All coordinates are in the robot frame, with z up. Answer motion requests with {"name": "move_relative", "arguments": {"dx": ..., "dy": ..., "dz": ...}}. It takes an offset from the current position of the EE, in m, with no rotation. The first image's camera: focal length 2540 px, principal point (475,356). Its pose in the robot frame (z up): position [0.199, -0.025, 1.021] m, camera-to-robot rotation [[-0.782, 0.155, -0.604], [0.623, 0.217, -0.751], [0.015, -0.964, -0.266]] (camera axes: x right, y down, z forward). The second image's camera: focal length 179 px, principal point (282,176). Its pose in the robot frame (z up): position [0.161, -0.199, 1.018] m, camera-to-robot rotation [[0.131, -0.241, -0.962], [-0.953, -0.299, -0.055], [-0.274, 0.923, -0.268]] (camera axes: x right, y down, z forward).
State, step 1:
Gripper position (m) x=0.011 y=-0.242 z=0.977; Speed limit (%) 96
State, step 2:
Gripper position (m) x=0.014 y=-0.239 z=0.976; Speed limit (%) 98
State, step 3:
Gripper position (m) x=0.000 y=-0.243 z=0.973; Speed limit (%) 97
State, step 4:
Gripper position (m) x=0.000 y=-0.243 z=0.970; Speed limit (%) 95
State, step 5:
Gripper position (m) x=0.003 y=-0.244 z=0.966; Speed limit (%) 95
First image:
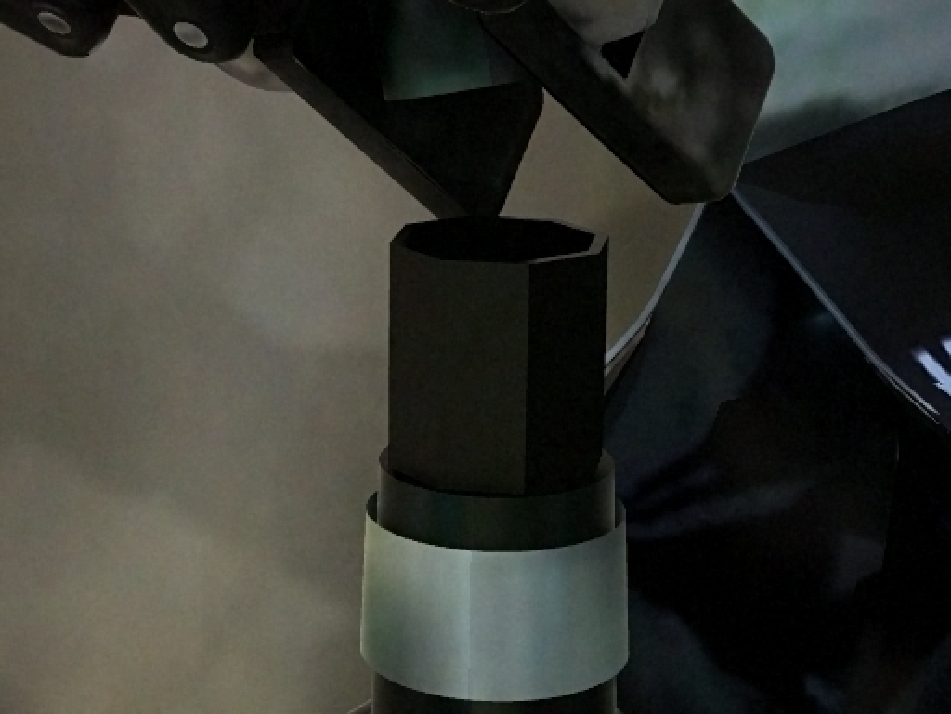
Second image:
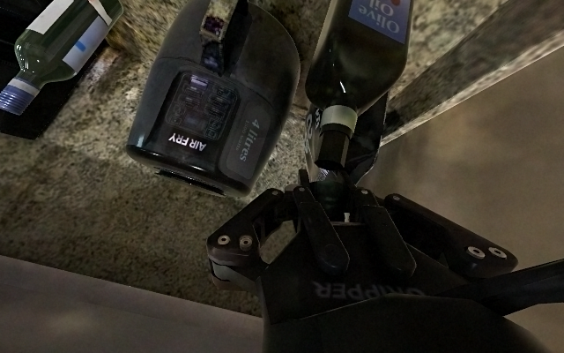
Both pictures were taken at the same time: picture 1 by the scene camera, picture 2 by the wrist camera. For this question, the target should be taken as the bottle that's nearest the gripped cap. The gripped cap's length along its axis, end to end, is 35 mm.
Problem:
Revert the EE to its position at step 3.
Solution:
{"name": "move_relative", "arguments": {"dx": -0.003, "dy": 0.001, "dz": 0.007}}
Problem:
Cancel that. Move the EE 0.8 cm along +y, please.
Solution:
{"name": "move_relative", "arguments": {"dx": 0.000, "dy": 0.008, "dz": 0.000}}
